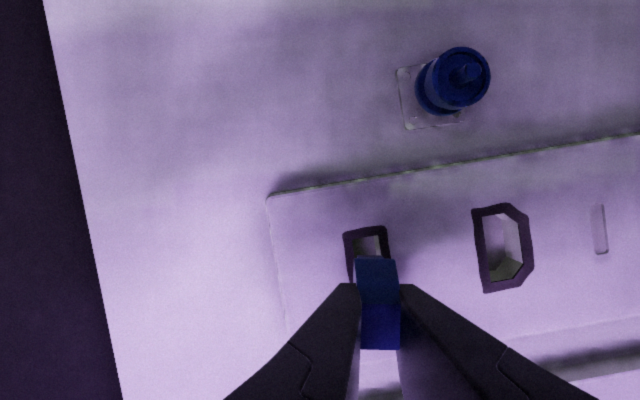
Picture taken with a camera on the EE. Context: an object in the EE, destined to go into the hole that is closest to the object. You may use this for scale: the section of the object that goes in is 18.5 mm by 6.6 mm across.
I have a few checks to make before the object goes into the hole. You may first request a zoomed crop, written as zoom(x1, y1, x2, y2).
zoom(280, 190, 470, 380)
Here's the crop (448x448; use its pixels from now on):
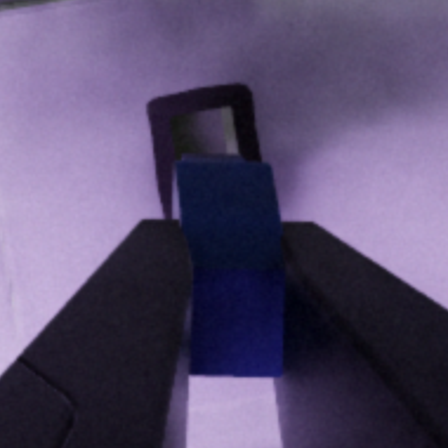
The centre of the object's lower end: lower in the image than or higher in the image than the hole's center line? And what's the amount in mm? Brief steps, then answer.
Leading end at (210, 236), hole at (213, 193)
Gap along the axis ≈ 5.3 mm
Pushed straight in, it lands at (203, 224)
Its miss has a component of 30.8 px down in the image
Scale that way ≈ 8.6 px/mm
Offset = 30.8 / 8.6 = 3.6 mm
Final answer: Lower, 3.6 mm
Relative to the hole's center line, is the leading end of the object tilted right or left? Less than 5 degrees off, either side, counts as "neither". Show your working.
Leading end at (210, 236)
20 mm back along its center line: (229, 299)
If it were straight, that would be at (241, 291)
The difference has a component of 12.1 px left
At about 10.76 px/mm, that's 12.1 / 10.76 = 1.1 mm
Its back end leans asin(1.1 / 20) = 3° that way, so its leading end points right
Final answer: neither
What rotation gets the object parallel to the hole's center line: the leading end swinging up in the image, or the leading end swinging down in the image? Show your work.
Leading end at (210, 236)
20 mm back along its center line: (229, 299)
If it were straight, that would be at (241, 291)
The difference has a component of 7.6 px down in the image
At about 10.63 px/mm, that's 7.6 / 10.63 = 0.7 mm
Its back end leans asin(0.7 / 20) = 2° that way, so its leading end points up in the image
Final answer: Down
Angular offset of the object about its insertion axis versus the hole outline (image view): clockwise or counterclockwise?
clockwise
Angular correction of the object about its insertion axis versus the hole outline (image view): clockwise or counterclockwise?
counterclockwise
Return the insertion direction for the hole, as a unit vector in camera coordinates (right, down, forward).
[-0.04, -0.07, 1.00]
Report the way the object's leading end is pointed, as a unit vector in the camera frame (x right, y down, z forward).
[0.01, -0.10, 0.99]
